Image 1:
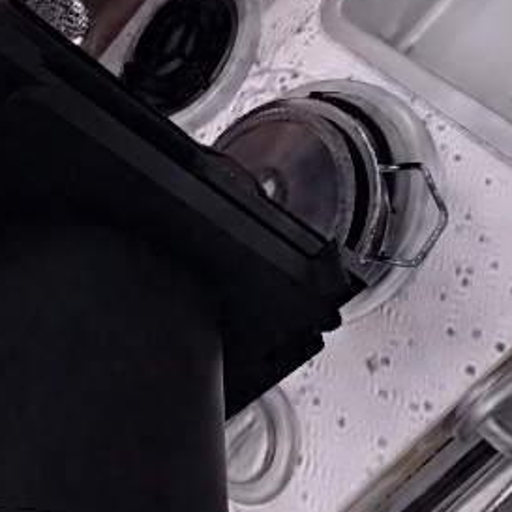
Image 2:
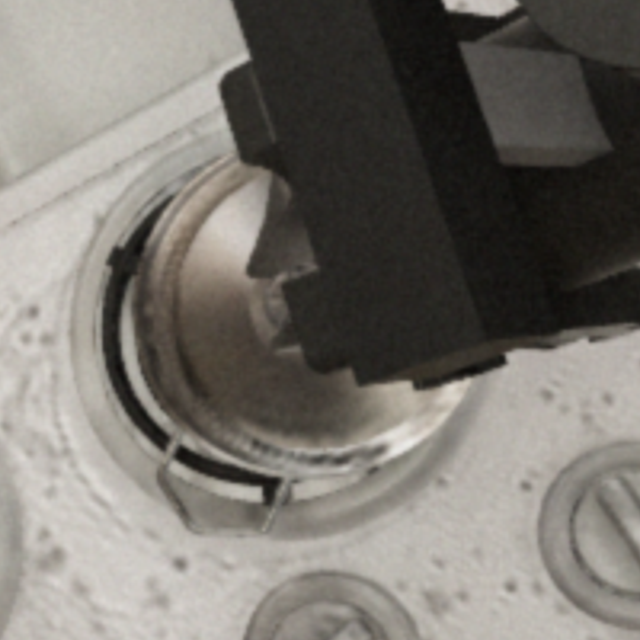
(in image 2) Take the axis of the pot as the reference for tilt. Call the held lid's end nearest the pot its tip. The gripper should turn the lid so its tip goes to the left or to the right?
So the tip goes to the left.
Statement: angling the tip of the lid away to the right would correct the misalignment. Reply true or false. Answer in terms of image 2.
false
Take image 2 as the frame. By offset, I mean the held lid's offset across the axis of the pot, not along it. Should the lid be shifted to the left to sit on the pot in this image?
Yes
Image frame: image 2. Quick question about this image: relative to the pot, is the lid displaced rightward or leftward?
It's displaced rightward.
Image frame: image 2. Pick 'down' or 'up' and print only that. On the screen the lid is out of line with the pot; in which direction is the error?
down
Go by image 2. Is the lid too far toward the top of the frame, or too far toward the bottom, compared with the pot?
Too far toward the bottom
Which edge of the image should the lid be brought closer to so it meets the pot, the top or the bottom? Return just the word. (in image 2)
top
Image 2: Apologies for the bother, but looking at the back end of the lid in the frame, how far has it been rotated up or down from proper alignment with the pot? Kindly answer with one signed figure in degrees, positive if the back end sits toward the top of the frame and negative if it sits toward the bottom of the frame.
-4°
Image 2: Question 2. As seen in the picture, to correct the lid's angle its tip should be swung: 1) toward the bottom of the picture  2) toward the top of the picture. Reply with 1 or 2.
1
